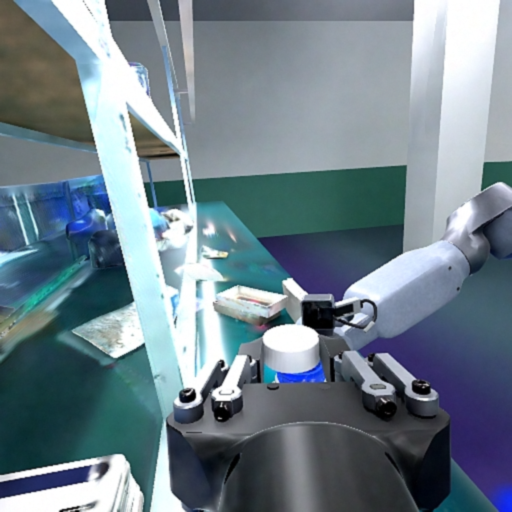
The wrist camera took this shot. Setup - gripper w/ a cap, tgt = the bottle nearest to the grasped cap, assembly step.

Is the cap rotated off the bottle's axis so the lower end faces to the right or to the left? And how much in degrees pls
0°
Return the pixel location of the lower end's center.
(291, 357)
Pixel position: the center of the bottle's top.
(300, 361)
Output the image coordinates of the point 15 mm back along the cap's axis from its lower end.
(290, 336)
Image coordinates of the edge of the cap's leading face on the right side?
(320, 357)
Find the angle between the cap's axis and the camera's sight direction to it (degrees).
60°
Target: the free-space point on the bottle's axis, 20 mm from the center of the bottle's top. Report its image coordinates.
(299, 334)
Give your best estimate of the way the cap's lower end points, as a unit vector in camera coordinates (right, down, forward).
[0.06, 0.97, 0.23]
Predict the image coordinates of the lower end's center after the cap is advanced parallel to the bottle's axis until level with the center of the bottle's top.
(291, 363)
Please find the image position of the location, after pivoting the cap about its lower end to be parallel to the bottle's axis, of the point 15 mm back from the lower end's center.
(290, 336)
